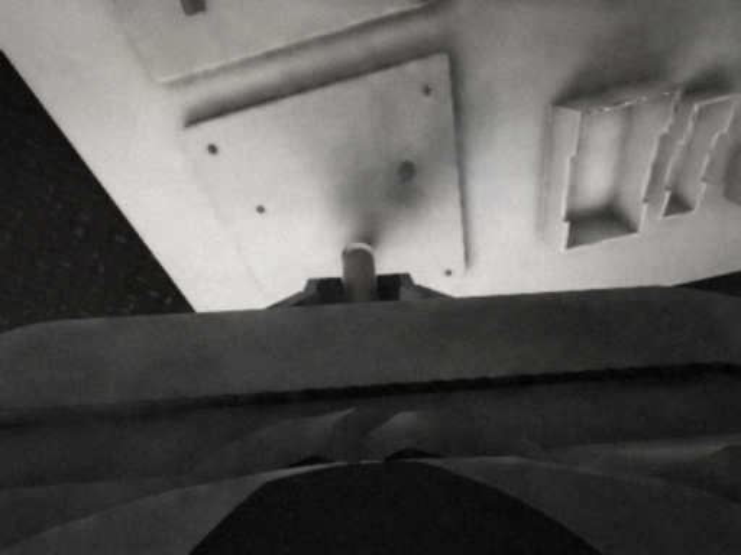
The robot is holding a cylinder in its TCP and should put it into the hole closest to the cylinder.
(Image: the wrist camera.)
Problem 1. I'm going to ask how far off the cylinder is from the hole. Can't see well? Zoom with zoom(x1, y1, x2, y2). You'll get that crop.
zoom(290, 160, 440, 310)
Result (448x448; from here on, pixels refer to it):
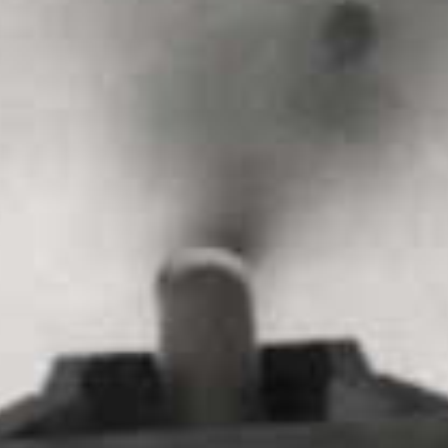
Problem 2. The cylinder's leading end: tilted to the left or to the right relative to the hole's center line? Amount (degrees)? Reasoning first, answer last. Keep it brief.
Leading end at (205, 304)
30 mm back along its center line: (212, 422)
If it were straight, that would be at (214, 415)
The difference has a component of 2.9 px to the left
At about 6.97 px/mm, that's 2.9 / 6.97 = 0.4 mm
Its rear end leans asin(0.4 / 30) = 1° that way, so its leading end points to the right
Answer: 1 deg right
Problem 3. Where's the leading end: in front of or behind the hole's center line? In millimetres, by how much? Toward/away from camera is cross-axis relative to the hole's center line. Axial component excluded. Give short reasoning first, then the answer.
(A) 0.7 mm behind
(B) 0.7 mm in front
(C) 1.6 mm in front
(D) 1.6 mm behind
Leading end at (205, 304), hole at (204, 291)
Gap along the axis ≈ 6.7 mm
Pushed straight in, it lands at (204, 283)
Its miss has a component of 7.7 px toward the viewer
Scale that way ≈ 4.96 px/mm
Offset = 7.7 / 4.96 = 1.6 mm
Answer: C
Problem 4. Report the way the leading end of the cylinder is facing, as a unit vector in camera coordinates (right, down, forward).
[-0.06, -0.60, 0.80]
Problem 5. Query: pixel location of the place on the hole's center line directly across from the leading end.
(206, 312)
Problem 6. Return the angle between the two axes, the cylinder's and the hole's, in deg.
3
